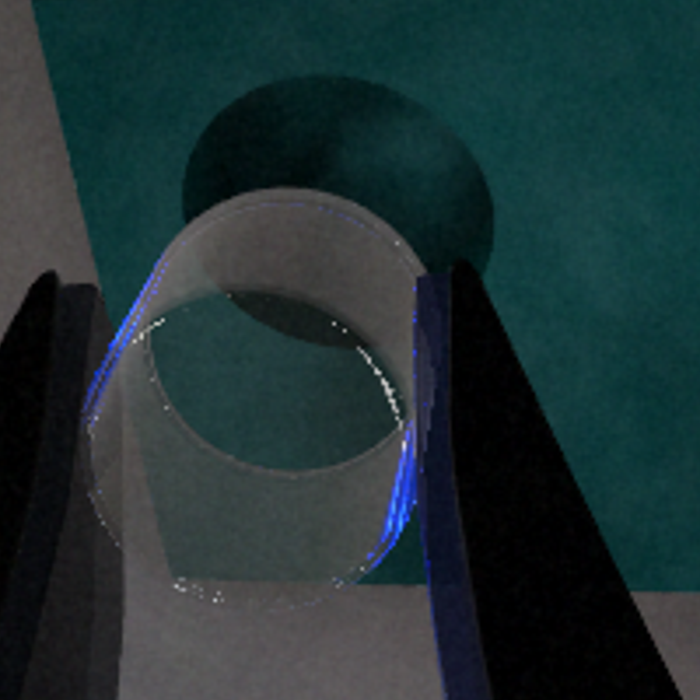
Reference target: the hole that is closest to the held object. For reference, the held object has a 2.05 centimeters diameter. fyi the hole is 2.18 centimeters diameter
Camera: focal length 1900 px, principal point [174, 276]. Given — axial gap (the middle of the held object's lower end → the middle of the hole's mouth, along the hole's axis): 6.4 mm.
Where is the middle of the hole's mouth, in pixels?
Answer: [335, 217]
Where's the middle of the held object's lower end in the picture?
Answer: [289, 335]
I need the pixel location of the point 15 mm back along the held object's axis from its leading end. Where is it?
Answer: [266, 401]
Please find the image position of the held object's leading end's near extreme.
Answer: [341, 196]
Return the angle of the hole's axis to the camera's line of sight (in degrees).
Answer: 32°
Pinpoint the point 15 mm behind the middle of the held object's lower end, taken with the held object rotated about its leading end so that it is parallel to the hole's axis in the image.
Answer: [239, 470]
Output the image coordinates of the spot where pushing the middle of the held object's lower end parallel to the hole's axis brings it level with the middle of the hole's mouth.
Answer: [308, 285]
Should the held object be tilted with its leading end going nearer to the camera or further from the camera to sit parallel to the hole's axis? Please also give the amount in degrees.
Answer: nearer, 20°
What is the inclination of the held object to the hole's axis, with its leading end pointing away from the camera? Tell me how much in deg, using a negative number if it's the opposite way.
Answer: 20
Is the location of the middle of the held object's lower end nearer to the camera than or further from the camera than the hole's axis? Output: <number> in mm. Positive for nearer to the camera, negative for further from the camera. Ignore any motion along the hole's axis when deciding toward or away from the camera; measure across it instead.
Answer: -6
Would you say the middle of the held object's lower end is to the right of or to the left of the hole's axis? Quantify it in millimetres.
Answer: 0 mm
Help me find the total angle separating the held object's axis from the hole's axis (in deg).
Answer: 20°
